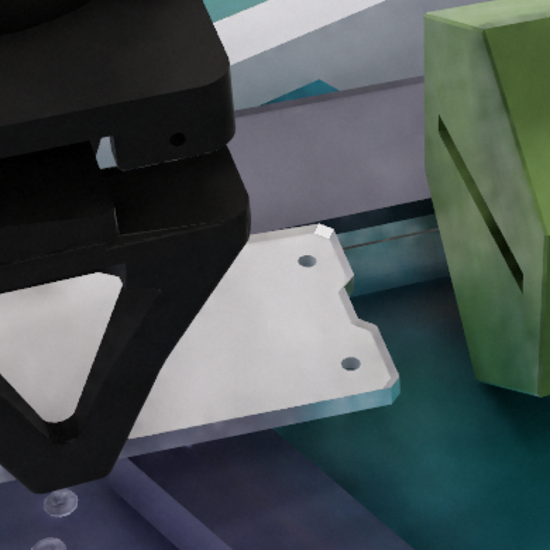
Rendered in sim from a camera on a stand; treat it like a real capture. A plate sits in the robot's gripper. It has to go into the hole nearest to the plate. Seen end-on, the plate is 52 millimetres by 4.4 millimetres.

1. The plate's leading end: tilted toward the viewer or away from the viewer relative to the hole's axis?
away

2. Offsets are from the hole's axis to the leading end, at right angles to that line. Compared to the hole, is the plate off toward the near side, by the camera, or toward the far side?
Toward the far side, 17.8 mm.
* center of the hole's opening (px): (478, 199)
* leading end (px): (366, 307)
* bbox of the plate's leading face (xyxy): [331, 223, 402, 396]
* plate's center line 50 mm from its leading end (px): (119, 352)
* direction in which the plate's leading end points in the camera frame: [0.90, -0.14, 0.40]
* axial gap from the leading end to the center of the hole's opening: 23.6 mm
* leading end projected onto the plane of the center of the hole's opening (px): (475, 282)
